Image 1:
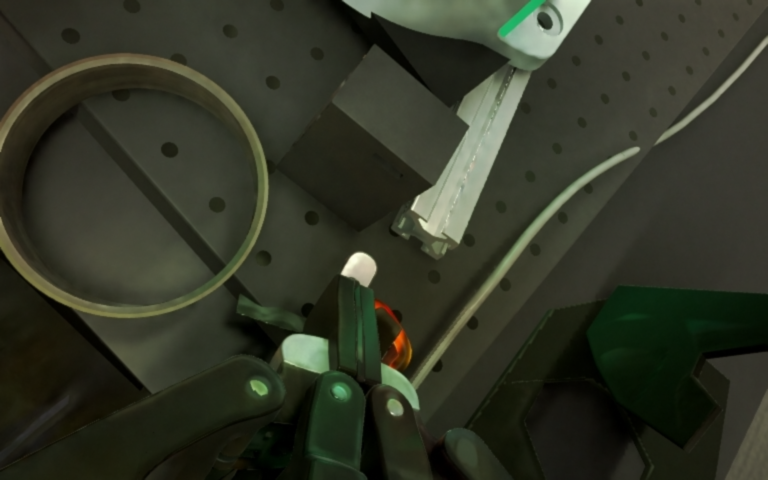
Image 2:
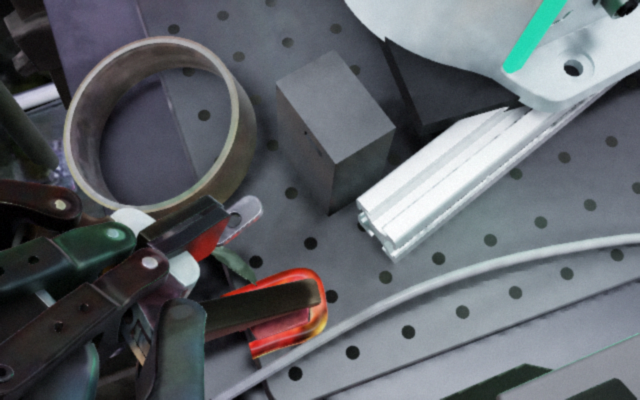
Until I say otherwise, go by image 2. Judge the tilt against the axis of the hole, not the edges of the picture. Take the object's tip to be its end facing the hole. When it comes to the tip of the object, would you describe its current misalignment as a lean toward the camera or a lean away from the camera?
Toward

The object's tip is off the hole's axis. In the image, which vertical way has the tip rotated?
Up

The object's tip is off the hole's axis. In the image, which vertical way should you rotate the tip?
Down

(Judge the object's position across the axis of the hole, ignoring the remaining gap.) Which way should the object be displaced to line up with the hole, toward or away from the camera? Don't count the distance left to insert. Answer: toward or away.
away

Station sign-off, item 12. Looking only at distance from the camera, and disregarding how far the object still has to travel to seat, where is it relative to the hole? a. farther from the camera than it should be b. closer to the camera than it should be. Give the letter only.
b

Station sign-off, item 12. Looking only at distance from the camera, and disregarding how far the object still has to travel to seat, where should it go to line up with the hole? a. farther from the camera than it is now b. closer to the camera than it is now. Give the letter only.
a

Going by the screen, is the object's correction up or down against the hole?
The correction is up on the screen.
